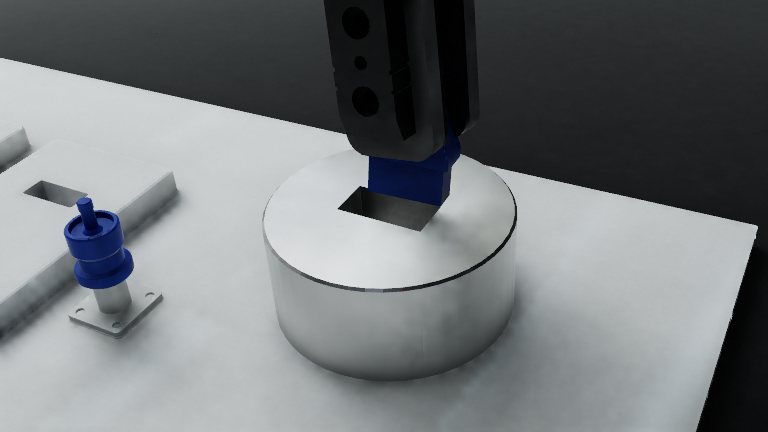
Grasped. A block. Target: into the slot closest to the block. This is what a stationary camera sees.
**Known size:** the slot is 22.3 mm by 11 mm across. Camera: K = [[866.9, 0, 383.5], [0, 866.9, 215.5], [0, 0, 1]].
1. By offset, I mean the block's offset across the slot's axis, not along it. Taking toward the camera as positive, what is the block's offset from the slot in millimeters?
1.4 mm
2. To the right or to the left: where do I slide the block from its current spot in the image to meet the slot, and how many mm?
To the left, 4.9 mm
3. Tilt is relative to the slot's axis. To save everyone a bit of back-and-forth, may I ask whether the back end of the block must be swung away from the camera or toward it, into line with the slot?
Toward
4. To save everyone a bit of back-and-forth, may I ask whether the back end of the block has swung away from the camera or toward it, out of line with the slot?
Away
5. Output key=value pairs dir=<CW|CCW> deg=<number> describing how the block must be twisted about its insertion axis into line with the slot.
dir=CW deg=7
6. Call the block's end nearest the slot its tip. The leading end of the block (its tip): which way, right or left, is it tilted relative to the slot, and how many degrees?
Left, 5°
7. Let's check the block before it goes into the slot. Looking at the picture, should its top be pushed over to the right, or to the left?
Left
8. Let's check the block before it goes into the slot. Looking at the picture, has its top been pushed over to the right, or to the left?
Right
